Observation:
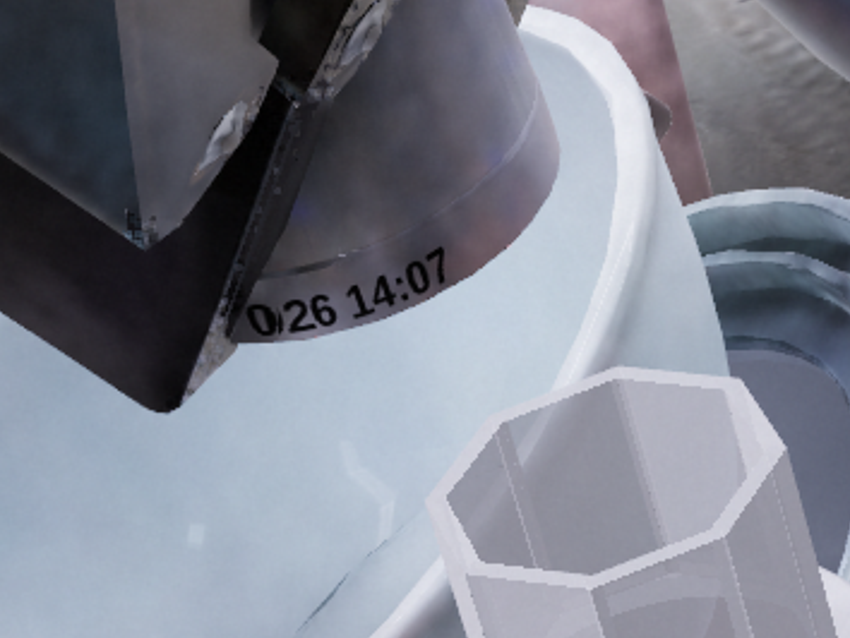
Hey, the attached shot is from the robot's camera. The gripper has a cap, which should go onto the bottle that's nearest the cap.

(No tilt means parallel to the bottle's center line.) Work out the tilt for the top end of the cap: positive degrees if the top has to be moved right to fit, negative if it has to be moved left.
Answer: +2°
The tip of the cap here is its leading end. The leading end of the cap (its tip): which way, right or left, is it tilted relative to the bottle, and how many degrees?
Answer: Right, 2°
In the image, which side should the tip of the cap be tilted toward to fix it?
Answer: Left
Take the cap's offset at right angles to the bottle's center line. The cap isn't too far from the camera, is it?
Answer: Yes, it is.
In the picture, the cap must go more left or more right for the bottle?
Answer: More right
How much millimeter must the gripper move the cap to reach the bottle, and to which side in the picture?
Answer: 12 mm to the right
